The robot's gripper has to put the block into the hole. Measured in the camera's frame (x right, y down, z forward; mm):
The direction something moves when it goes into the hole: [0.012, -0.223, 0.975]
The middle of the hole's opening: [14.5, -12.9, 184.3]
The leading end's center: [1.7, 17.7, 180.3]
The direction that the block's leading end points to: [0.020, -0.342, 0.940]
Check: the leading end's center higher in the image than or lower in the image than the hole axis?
Lower
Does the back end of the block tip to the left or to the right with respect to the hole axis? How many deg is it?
0°
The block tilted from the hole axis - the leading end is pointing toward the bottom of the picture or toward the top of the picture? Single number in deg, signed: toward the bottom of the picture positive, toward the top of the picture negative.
-7
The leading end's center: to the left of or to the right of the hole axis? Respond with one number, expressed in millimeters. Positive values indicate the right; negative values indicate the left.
-12.7
